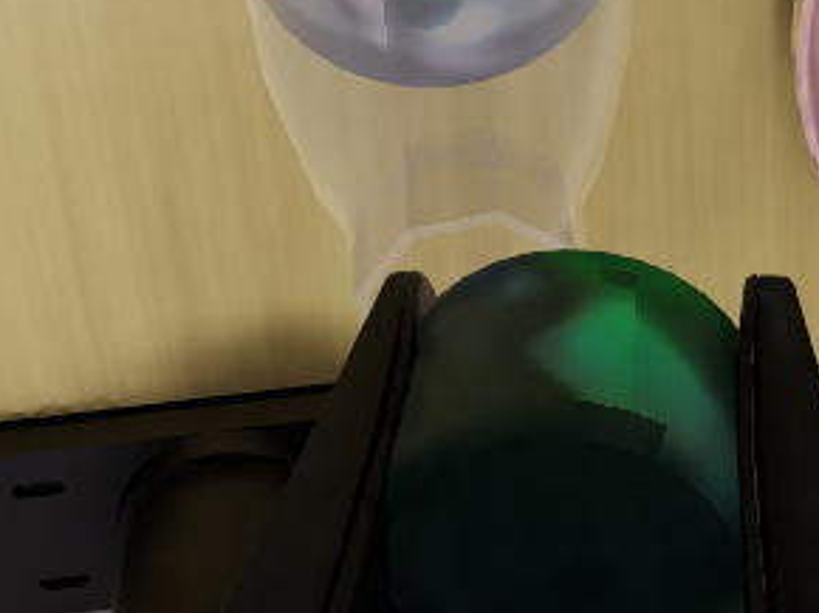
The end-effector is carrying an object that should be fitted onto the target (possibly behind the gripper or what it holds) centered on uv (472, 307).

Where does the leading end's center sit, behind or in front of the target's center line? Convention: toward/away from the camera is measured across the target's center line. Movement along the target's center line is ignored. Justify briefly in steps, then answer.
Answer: Leading end at (578, 398), target at (472, 307)
Gap along the axis ≈ 22.0 mm
Pushed straight on, it lands at (549, 237)
Its miss has a component of 56.9 px toward the viewer
Scale that way ≈ 7.56 px/mm
Offset = 56.9 / 7.56 = 7.5 mm
Final answer: in front

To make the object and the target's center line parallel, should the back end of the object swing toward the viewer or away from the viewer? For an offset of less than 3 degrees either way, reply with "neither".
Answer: away

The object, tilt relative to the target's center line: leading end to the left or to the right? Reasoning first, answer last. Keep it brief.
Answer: Leading end at (578, 398)
10 mm back along its center line: (571, 486)
If it were straight, that would be at (595, 489)
The difference has a component of 23.4 px to the left
At about 12.26 px/mm, that's 23.4 / 12.26 = 1.9 mm
Its back end leans asin(1.9 / 10) = 11° that way, so its leading end points to the right
Final answer: right

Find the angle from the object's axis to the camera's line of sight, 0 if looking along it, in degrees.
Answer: 43

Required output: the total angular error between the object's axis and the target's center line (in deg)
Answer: 12
